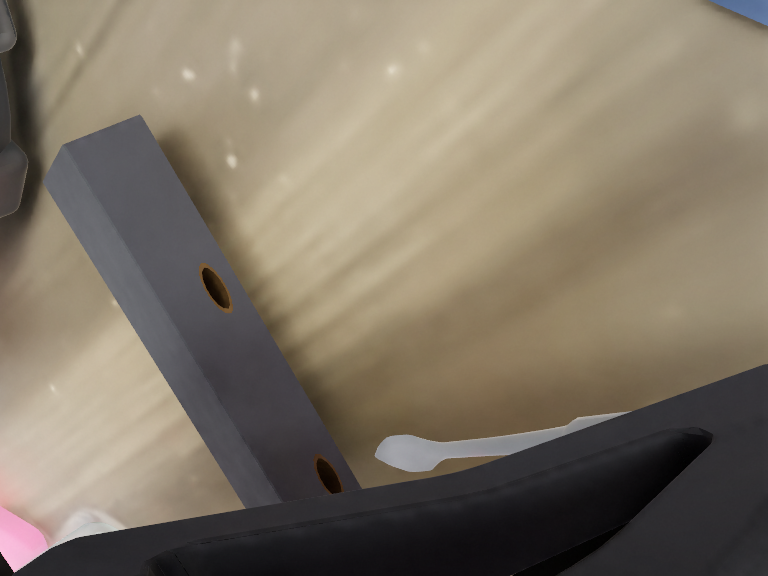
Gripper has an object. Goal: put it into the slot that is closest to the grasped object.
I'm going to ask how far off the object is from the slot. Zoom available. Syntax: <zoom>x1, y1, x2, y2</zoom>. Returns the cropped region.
<zoom>240, 320, 470, 550</zoom>
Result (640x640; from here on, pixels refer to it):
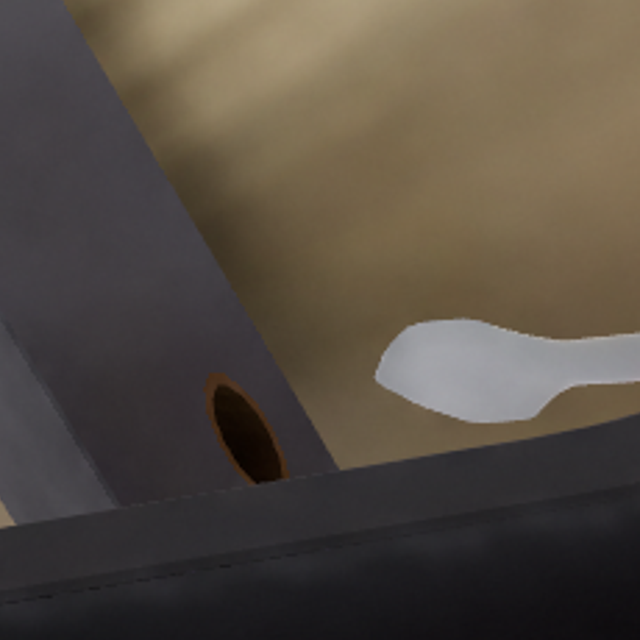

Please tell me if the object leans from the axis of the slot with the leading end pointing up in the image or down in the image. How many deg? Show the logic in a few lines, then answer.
Leading end at (377, 379)
20 mm back along its center line: (558, 362)
If it were straight, that would be at (562, 387)
The difference has a component of 24.3 px up in the image
At about 17.81 px/mm, that's 24.3 / 17.81 = 1.4 mm
Its tail end leans asin(1.4 / 20) = 4° that way, so its leading end points down in the image
Answer: Down, 4 degrees

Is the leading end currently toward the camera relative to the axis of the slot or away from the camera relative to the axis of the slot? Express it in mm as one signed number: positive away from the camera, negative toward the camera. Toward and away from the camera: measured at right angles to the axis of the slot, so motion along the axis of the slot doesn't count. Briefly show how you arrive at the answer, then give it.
Leading end at (377, 379), slot at (247, 438)
Gap along the axis ≈ 22.9 mm
Pushed straight in, it lands at (213, 372)
Its miss has a component of 39.4 px toward the camera
Scale that way ≈ 11.73 px/mm
Offset = 39.4 / 11.73 = 3.4 mm
Answer: -3.4

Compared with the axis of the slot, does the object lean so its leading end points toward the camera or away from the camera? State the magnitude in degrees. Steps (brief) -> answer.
If it were straight, the object would be seen about 32° from end-on
It's seen about 32° from end-on
Its tail end leans 32 - 32 = 0°
Answer: 0 degrees
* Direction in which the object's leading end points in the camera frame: [-0.53, 0.24, 0.81]
